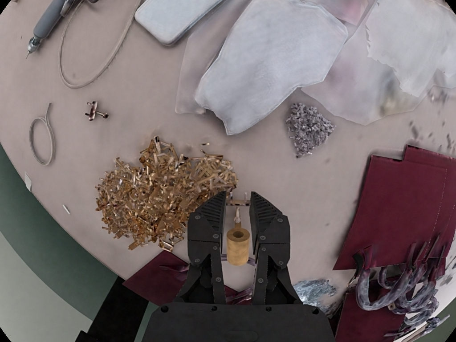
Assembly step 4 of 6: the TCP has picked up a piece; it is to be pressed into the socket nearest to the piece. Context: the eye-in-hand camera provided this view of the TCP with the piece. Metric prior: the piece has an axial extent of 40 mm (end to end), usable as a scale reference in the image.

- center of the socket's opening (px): [238, 234]
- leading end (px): [237, 222]
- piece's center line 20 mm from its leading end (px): [238, 208]
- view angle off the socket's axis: 51°
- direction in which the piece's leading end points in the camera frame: [0.00, 0.90, 0.43]
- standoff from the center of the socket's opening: 3.5 mm
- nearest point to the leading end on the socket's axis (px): [238, 231]
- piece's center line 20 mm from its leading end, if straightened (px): [237, 207]
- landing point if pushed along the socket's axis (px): [237, 224]
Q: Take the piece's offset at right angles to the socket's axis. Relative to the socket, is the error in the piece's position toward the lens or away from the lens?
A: Away from the lens
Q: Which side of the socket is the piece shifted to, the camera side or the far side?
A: The far side, 18.1 mm.
